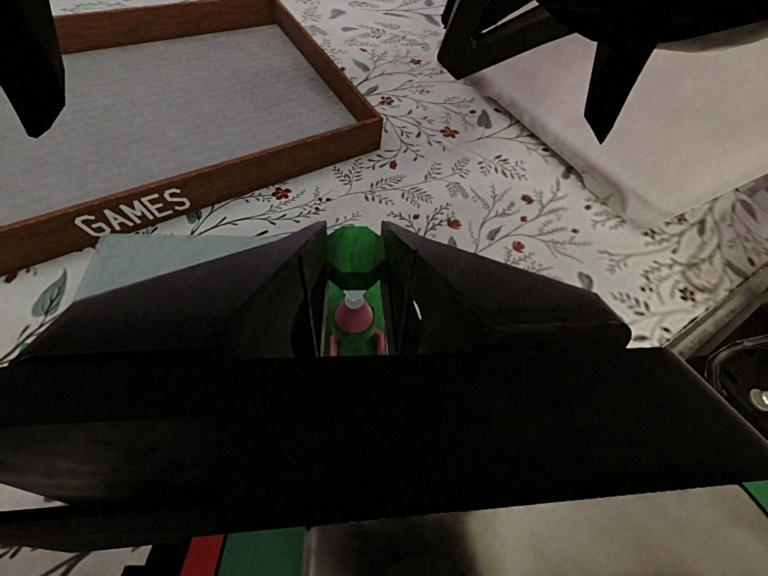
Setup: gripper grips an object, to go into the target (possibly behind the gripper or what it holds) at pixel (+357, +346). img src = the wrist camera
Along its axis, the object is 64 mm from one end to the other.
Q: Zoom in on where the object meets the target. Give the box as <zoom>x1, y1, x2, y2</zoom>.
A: <zoom>250, 190, 440, 380</zoom>
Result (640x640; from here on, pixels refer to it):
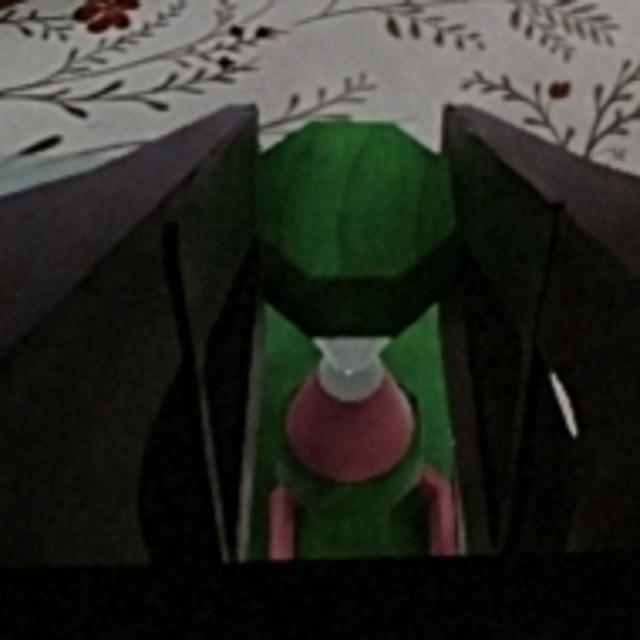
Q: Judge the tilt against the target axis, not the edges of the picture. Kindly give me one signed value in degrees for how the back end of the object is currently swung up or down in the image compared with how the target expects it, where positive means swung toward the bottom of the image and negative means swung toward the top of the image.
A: -8°
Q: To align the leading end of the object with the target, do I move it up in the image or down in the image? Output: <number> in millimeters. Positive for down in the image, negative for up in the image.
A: 7
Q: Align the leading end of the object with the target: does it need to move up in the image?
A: no
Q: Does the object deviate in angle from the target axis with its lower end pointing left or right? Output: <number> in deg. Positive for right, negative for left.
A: 1
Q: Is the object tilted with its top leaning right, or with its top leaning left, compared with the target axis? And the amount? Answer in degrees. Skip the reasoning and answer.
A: left, 1 deg
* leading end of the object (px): (349, 458)
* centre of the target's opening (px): (363, 526)
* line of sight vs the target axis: 13 deg
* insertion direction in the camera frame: [-0.12, 0.42, 0.90]
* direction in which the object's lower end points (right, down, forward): [-0.10, 0.55, 0.83]
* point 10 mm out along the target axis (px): (365, 512)
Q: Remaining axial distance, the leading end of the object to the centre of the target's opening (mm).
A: Can't tell exactly when looking along the axis: probably 9 to 27 mm. A look from the side would help.
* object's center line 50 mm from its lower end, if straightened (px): (357, 326)
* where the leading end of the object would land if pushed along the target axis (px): (348, 486)
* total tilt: 8 deg
